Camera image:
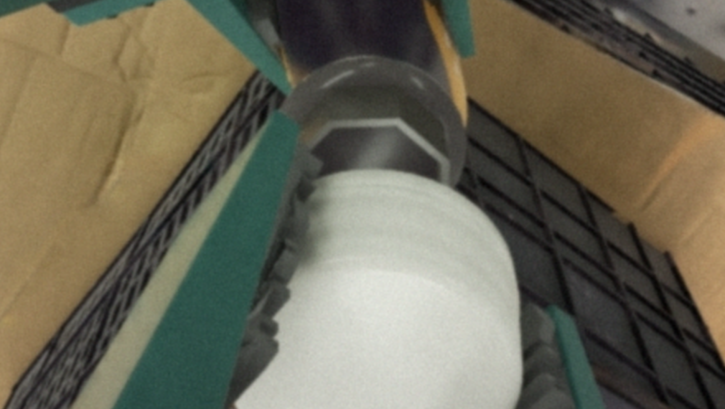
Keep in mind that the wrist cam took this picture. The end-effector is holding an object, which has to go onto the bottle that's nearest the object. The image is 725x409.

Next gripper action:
Tilt the object's back end 4° right and 3° closer to the camera, pivoting on its leading end. Move the object 0.2 cm left and 0.7 cm farther from the camera. Then push it straight on.

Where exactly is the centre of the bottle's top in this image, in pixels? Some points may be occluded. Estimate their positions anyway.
x=368, y=193

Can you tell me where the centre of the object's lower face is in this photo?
x=379, y=281

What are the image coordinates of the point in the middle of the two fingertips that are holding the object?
x=376, y=281

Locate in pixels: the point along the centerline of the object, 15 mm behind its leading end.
x=370, y=358

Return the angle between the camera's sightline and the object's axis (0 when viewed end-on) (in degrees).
39°

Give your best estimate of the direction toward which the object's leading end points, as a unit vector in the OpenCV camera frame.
[0.11, -0.49, 0.87]

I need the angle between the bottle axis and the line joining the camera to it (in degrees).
30°

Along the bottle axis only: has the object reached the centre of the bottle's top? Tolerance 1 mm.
No

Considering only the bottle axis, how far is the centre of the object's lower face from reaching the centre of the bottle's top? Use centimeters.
3.7 cm

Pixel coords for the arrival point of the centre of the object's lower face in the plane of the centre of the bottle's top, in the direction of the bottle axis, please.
x=380, y=158

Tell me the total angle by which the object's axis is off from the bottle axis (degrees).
5°
